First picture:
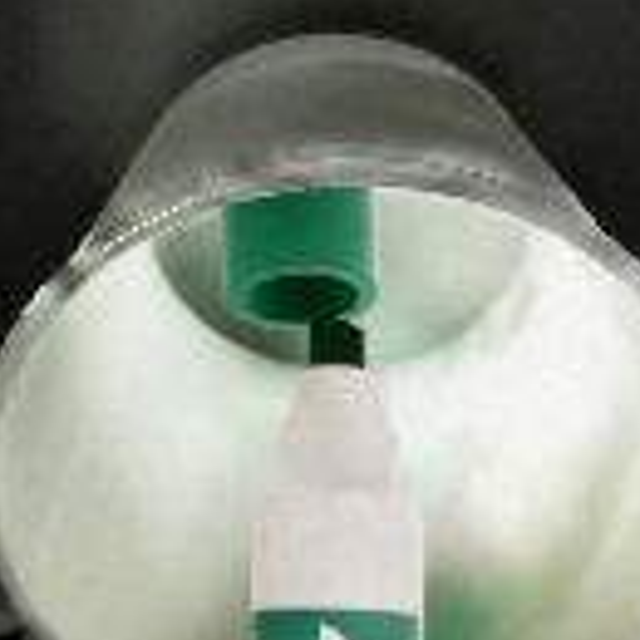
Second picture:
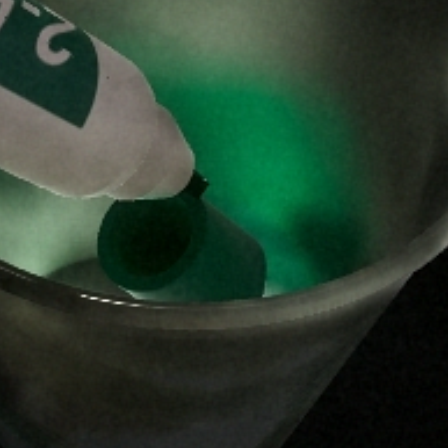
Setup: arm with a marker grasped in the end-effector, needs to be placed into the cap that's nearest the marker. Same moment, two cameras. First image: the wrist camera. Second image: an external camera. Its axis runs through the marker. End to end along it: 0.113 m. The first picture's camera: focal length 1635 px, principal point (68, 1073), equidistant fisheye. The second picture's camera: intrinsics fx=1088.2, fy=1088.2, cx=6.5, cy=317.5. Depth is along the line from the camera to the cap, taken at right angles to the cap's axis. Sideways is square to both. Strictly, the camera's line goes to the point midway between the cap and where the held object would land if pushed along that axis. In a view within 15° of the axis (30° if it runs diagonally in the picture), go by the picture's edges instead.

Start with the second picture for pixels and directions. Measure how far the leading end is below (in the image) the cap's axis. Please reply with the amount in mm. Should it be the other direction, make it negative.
-9
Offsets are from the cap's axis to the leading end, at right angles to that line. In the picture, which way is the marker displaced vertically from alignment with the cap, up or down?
Up
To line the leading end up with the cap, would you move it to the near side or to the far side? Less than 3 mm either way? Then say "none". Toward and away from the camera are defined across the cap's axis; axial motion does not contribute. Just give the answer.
far side
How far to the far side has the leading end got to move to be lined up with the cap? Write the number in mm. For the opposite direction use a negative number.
5
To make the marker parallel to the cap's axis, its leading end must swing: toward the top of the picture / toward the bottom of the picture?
down
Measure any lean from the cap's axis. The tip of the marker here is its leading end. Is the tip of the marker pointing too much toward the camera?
Yes
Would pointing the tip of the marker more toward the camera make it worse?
Yes
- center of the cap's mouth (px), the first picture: (302, 299)
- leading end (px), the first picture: (331, 311)
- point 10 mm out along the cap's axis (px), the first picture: (308, 383)
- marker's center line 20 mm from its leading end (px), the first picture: (331, 506)
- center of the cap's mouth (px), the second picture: (149, 233)
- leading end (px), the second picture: (198, 184)
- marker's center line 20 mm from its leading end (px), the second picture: (98, 129)
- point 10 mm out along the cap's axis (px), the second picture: (115, 205)
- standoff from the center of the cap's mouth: 6 mm
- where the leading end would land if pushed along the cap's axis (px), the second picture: (217, 202)
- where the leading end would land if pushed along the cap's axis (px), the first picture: (327, 258)
